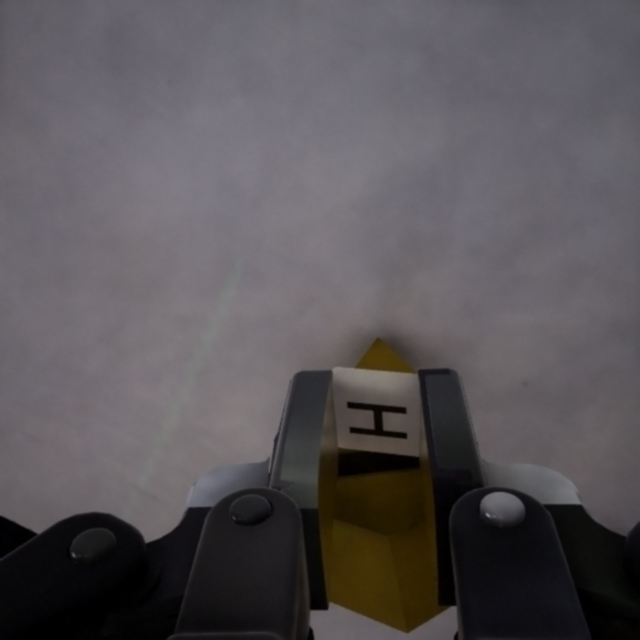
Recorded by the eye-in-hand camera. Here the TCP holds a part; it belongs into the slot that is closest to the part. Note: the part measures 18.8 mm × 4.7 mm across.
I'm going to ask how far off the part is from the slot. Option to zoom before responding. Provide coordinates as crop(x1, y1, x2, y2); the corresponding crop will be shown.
crop(290, 320, 510, 540)
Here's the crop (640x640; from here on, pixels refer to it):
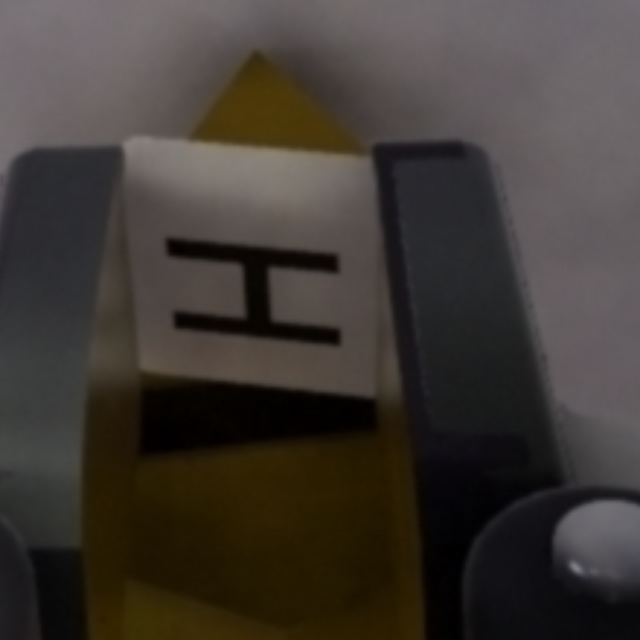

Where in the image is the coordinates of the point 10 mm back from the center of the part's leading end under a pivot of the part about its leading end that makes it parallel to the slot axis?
[246, 245]

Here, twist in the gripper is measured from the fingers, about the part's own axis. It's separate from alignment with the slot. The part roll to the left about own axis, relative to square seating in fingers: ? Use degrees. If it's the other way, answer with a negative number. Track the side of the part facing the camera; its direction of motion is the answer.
+10

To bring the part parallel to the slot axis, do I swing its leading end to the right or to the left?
Right

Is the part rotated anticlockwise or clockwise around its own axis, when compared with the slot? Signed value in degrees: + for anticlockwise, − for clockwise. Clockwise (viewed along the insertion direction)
-11

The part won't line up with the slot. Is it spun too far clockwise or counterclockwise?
It's spun 11° too far clockwise.

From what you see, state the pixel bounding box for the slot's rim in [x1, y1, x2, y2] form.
[124, 357, 431, 457]

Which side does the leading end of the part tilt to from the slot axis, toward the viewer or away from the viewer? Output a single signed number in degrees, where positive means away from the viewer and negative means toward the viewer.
+13

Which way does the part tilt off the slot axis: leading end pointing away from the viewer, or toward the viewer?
Away

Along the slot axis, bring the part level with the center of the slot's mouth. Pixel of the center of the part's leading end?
[277, 410]

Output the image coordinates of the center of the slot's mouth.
[274, 407]

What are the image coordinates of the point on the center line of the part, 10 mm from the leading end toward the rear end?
[263, 265]
